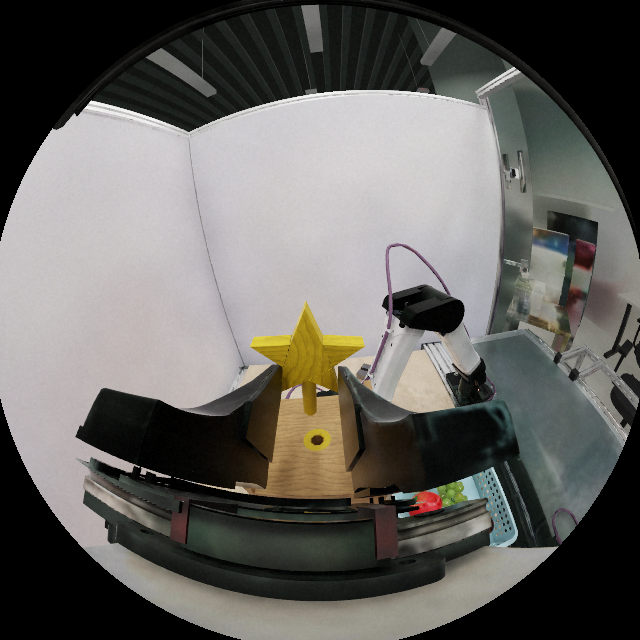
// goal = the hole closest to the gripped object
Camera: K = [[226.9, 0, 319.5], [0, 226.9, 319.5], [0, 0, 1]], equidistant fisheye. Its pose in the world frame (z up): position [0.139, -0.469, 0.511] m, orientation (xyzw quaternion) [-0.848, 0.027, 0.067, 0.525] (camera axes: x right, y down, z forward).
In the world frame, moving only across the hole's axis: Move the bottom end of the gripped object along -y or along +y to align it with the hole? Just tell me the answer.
-y
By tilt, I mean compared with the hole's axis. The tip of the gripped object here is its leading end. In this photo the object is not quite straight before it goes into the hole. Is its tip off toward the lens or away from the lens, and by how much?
Away from the lens, 5°
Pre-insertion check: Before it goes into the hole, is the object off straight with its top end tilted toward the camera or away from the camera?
Its top end is tilted 5° toward the camera.
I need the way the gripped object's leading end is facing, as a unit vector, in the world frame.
[-0.14, 0.05, -0.99]
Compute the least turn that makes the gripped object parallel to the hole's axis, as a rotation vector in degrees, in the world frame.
[-3, -8, 0]
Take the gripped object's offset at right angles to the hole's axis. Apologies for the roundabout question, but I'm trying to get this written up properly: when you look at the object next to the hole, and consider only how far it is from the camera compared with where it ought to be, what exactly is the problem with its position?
It's too far from the camera
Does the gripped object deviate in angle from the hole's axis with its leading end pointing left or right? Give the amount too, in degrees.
7 degrees left
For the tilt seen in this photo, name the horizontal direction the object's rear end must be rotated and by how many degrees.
Left, 7°
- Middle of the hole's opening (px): [317, 439]
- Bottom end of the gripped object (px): [310, 411]
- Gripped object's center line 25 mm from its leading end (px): [309, 390]
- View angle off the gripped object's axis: 37 degrees
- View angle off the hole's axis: 34 degrees
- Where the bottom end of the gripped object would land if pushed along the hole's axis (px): [316, 435]
